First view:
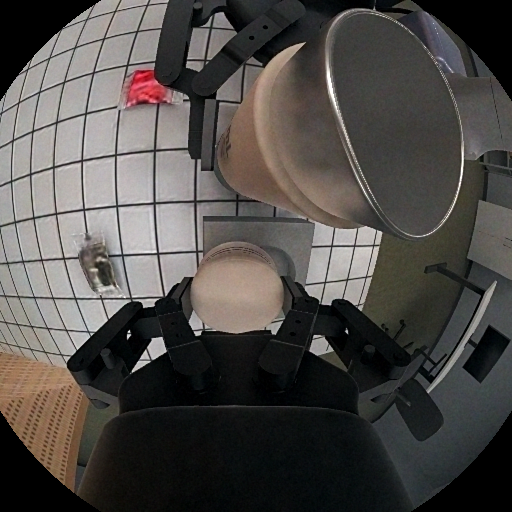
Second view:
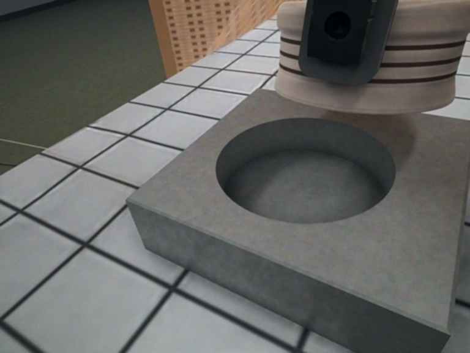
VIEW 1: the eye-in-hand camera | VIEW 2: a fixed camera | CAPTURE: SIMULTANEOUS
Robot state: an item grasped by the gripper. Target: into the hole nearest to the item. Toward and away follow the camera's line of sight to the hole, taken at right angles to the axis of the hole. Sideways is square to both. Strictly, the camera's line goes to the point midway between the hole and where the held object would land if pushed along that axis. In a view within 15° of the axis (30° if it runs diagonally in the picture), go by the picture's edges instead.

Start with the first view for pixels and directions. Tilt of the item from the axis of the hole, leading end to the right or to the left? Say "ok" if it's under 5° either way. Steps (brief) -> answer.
Leading end at (237, 280)
30 mm back along its center line: (237, 301)
If it were straight, that would be at (245, 300)
The difference has a component of 8.0 px to the left
At about 1.48 px/mm, that's 8.0 / 1.48 = 5.4 mm
Its rear end leans asin(5.4 / 30) = 10° that way, so its leading end points to the right
So: Right

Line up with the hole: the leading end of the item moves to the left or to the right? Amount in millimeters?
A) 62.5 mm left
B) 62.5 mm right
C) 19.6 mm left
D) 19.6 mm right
D

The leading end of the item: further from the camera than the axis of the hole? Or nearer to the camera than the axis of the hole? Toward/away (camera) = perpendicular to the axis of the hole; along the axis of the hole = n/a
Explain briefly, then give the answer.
The first view: leading end at (237, 280), hole at (263, 280)
The second view: leading end at (357, 89), hole at (301, 160)
Let g be the gap along the axis, d the offset away from the first view's camera, and s the offset to the right in the first view
s ≈ -19.6 mm
In the first view it looks -11.6 mm out along the axis: 0.54 g + 0.84 d + 0.08 s = -11.6
In the second view it looks 27.8 mm out along the axis: 0.81 g - 0.08 d - 0.58 s = 27.8
Solving: g = 18.0 mm, d = -23.5 mm
So: Nearer
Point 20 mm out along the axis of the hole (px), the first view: (270, 290)
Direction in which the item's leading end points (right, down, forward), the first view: [-0.08, -0.36, 0.93]
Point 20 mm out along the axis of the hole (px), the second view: (302, 113)
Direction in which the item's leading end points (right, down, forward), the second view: [0.02, 0.88, 0.47]
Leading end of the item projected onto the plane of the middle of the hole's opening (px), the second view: (352, 129)
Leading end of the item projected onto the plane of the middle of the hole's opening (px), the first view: (233, 270)
